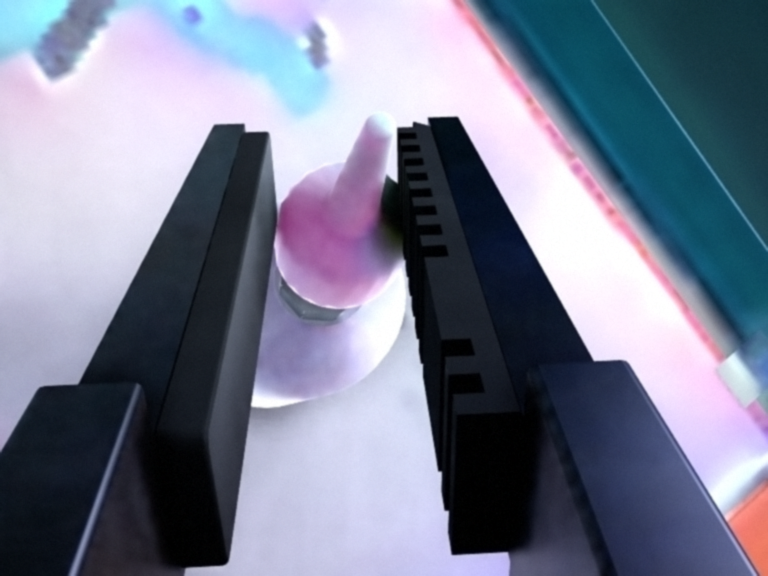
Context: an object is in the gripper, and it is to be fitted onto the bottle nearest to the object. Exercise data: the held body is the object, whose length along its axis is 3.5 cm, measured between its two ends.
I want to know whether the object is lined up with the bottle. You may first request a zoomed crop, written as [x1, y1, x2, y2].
[250, 140, 540, 430]
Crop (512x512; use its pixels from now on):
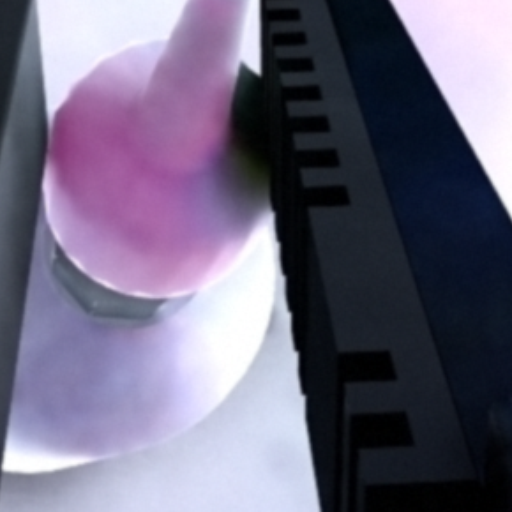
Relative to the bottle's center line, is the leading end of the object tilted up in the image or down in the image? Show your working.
Leading end at (154, 193)
30 mm back along its center line: (209, 11)
If it were straight, that would be at (221, 59)
The difference has a component of 48.1 px up in the image
At about 17.76 px/mm, that's 48.1 / 17.76 = 2.7 mm
Its back end leans asin(2.7 / 30) = 5° that way, so its leading end points down in the image
=> Down
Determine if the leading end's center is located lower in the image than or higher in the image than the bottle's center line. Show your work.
Leading end at (154, 193), bottle at (130, 233)
Gap along the axis ≈ 10.1 mm
Pushed straight on, it lands at (139, 223)
Its miss has a component of 10.8 px up in the image
Scale that way ≈ 12.12 px/mm
Offset = 10.8 / 12.12 = 0.9 mm
=> Higher
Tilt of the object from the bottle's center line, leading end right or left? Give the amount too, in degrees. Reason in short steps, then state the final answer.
Leading end at (154, 193)
30 mm back along its center line: (209, 11)
If it were straight, that would be at (221, 59)
The difference has a component of 12.3 px left
At about 18.49 px/mm, that's 12.3 / 18.49 = 0.7 mm
Its back end leans asin(0.7 / 30) = 1° that way, so its leading end points right
=> 1 degree right
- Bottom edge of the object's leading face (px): (153, 302)
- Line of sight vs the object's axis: 20 degrees
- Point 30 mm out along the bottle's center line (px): (182, 127)
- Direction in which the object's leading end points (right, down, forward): [-0.15, 0.28, 0.95]
